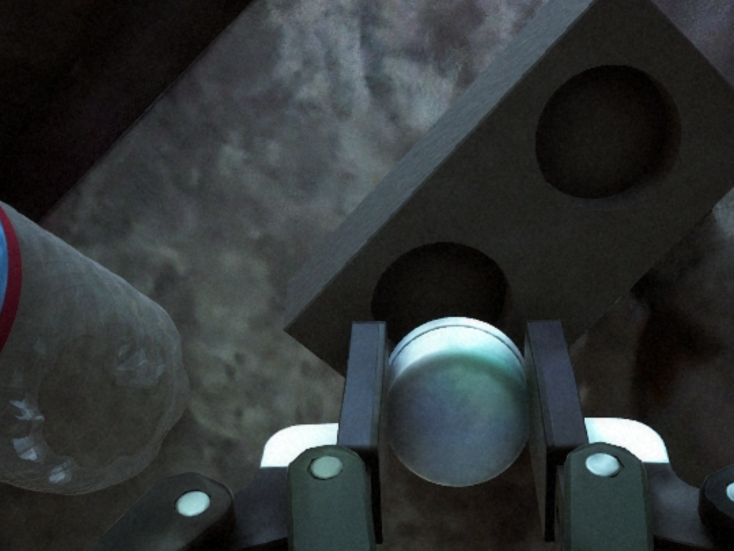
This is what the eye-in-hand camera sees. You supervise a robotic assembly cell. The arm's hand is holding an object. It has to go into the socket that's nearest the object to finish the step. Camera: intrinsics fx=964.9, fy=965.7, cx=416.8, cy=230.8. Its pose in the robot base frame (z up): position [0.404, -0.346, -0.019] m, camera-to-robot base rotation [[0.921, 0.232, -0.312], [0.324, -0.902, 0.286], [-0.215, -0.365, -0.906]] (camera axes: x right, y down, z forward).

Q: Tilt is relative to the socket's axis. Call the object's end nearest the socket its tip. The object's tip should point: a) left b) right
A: a
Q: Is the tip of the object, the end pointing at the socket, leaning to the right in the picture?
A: Yes
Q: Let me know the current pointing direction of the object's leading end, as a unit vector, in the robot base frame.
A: [-0.35, 0.47, -0.81]
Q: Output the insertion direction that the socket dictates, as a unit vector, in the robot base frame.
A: [-0.45, 0.52, -0.72]
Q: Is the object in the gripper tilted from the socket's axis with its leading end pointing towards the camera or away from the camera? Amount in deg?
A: Away, 7°
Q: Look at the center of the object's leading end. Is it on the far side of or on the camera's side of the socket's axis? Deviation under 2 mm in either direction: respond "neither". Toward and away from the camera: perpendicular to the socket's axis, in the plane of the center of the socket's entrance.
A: Far side
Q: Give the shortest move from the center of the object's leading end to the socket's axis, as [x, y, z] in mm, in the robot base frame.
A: [-2.3, 7.6, 7.0]
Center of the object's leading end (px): (456, 386)
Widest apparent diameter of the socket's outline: 143 px
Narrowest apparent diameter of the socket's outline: 131 px
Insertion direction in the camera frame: [-0.09, -0.31, 0.95]
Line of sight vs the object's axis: 22°
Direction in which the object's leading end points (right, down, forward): [0.00, -0.21, 0.98]
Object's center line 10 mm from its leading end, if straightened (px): (463, 411)
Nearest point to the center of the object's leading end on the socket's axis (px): (450, 338)
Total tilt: 8°
